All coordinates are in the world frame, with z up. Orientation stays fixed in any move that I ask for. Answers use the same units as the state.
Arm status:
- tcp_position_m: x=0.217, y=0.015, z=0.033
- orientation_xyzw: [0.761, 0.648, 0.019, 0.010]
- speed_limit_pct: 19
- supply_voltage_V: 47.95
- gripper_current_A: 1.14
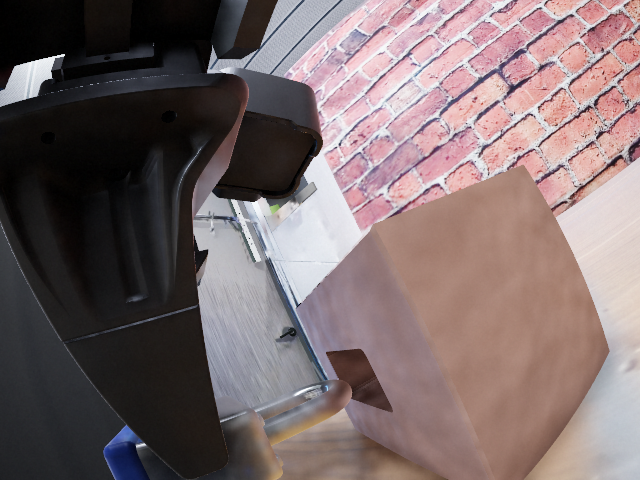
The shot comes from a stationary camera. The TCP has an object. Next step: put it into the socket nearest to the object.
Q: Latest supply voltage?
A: 47.95 V
